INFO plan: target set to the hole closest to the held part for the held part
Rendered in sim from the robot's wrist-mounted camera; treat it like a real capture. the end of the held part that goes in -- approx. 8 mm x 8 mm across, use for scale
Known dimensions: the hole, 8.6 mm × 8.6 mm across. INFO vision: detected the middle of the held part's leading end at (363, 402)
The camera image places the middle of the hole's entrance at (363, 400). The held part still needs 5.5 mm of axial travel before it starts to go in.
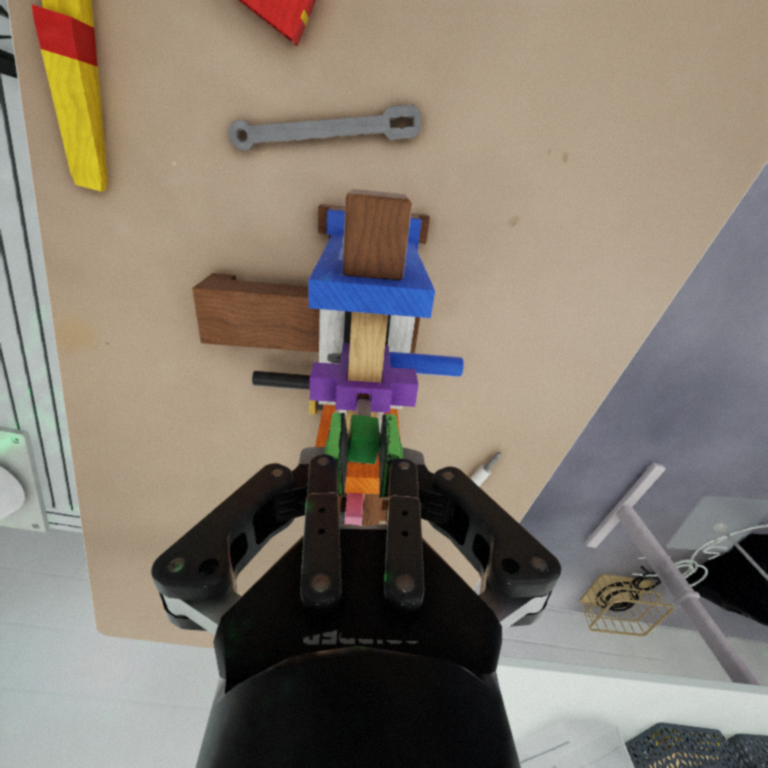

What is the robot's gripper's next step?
Tilt the held part's tail end 3 deg to the far side, pivoting on its leading end. Roll it 6 deg counterclockwise, as seen from its tail end. Move the held part 2.1 mm to the far side. Then push it straight in.
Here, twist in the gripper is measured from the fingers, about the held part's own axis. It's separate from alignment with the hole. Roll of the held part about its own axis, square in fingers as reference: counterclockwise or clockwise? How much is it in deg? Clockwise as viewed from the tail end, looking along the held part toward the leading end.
clockwise, 7 deg
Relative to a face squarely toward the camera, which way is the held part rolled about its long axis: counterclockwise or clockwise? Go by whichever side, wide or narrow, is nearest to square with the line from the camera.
clockwise
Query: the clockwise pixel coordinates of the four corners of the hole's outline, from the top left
(356, 393), (371, 394), (370, 406), (355, 405)
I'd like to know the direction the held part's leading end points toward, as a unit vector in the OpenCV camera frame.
[-0.05, -0.46, 0.89]
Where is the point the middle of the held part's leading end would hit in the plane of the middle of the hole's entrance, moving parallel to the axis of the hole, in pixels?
(363, 397)
